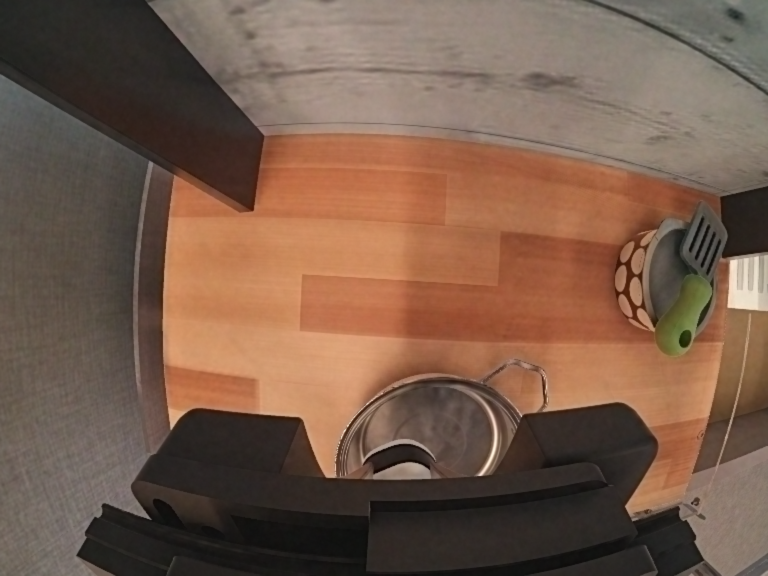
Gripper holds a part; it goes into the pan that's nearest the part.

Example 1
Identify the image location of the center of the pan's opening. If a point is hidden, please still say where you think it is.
[436, 471]
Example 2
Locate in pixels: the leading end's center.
[399, 469]
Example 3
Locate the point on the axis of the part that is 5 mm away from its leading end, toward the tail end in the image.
[399, 474]
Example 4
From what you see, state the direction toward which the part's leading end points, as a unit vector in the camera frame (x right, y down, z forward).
[0.01, 0.02, 1.00]
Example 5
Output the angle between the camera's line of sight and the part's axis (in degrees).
28°
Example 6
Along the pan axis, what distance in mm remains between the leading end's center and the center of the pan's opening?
2.0 mm
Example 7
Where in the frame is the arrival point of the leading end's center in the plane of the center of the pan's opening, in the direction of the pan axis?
[399, 467]
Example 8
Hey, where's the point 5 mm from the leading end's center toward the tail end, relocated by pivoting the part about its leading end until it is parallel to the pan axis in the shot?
[399, 475]
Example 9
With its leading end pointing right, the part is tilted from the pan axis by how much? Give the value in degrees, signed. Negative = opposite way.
-1
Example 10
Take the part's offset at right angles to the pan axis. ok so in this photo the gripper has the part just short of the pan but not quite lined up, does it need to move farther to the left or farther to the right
farther to the right
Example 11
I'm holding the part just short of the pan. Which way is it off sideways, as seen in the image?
Left.
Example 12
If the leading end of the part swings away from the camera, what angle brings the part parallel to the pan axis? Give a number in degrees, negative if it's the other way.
-3
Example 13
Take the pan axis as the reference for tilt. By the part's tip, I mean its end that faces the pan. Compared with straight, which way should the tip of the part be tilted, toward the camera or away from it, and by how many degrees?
Toward the camera, 3°
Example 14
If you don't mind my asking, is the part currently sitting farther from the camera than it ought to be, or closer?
closer
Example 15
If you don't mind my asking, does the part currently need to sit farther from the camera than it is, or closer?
farther
